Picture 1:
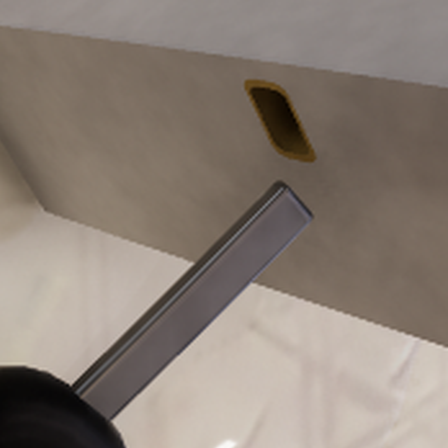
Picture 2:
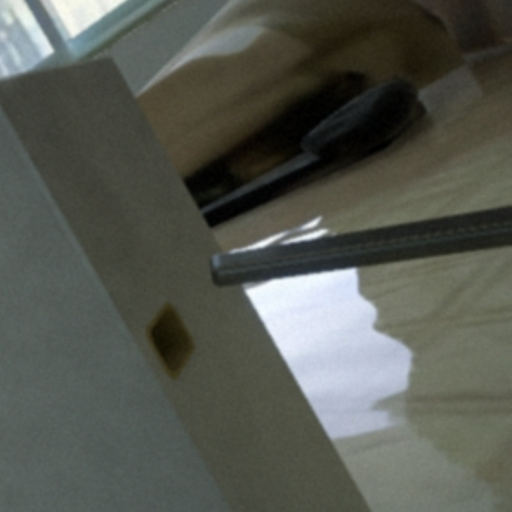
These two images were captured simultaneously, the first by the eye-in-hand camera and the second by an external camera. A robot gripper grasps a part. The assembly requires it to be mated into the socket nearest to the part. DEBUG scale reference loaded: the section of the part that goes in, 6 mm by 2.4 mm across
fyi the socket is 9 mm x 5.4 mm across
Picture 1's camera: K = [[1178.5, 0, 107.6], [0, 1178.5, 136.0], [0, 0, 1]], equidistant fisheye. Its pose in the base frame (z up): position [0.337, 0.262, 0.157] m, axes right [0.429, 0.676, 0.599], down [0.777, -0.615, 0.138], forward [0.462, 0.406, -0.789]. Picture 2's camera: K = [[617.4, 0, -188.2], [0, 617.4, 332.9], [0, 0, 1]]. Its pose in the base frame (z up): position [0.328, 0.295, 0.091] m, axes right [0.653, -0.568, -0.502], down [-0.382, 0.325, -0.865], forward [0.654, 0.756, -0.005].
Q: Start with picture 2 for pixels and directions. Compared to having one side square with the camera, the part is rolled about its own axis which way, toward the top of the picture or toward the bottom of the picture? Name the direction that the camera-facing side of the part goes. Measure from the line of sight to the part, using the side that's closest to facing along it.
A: down

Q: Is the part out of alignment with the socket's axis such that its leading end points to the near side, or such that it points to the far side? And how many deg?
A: 17.2 degrees to the near side

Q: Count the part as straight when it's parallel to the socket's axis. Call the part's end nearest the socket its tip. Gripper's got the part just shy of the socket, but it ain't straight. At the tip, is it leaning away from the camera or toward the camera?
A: Toward

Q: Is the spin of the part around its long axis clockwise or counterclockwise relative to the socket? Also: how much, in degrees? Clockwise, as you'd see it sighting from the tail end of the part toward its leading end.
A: 3.3 degrees counterclockwise

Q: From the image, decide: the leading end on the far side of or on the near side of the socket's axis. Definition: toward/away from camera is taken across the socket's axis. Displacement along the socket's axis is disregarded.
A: far side

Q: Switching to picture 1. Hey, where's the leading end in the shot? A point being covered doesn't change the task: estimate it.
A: [297, 197]

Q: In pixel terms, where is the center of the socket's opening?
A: [279, 121]

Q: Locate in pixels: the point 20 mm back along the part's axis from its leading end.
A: [160, 335]

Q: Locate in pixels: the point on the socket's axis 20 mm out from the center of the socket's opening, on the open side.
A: [156, 247]

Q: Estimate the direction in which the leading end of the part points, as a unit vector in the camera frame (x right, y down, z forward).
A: [0.71, -0.71, 0.03]

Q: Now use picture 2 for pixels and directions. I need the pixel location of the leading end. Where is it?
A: [210, 271]

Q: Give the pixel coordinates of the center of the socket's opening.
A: [171, 339]

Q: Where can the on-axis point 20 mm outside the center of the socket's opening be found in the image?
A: [400, 266]

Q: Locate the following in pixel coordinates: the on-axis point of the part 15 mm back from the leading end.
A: [390, 244]

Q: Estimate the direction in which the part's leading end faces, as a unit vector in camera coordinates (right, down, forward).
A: [-0.83, 0.13, 0.55]

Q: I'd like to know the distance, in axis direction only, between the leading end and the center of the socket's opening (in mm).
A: 5

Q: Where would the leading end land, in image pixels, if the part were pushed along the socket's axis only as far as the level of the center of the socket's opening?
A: [163, 289]

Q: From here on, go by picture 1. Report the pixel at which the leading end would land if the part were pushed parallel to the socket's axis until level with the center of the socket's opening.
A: [327, 164]
